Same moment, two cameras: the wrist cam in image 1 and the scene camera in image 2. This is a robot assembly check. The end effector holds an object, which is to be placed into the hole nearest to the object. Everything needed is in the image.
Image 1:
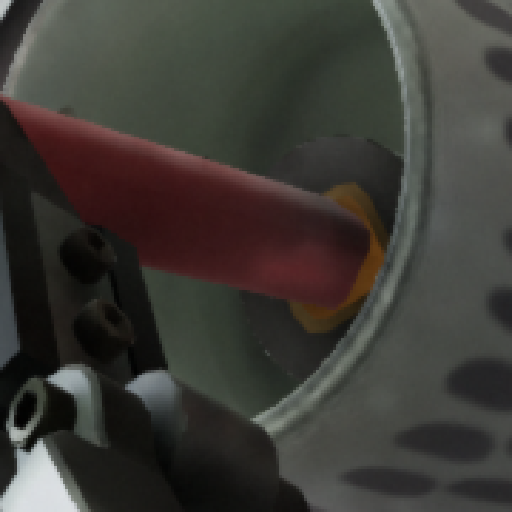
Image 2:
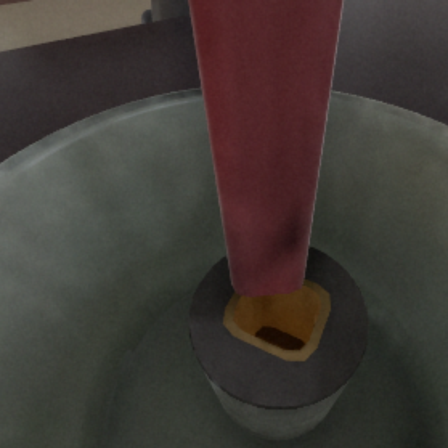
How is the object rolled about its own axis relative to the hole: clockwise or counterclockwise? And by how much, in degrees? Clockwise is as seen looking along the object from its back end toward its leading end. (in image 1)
counterclockwise, 30.8°
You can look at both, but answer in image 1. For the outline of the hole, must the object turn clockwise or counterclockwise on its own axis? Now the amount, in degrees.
clockwise, 30.8°
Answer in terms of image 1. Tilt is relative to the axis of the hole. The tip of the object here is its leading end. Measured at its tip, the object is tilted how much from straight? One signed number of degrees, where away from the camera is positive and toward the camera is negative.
+2.9°
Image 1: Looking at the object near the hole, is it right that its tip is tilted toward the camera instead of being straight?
No
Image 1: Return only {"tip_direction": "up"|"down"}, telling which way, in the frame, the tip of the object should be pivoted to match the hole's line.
{"tip_direction": "down"}
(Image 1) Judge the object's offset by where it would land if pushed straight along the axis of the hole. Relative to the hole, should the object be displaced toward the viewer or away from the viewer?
Away from the viewer
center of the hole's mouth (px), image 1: [331, 256]
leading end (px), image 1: [325, 251]
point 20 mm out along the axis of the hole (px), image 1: [262, 234]
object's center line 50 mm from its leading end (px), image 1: [136, 200]
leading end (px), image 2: [266, 268]
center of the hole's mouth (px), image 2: [277, 308]
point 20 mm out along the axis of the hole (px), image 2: [279, 261]
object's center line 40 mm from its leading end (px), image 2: [265, 94]
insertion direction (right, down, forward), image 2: [0.03, 0.65, 0.76]
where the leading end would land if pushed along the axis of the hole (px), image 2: [266, 289]
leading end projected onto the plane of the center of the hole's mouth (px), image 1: [359, 263]
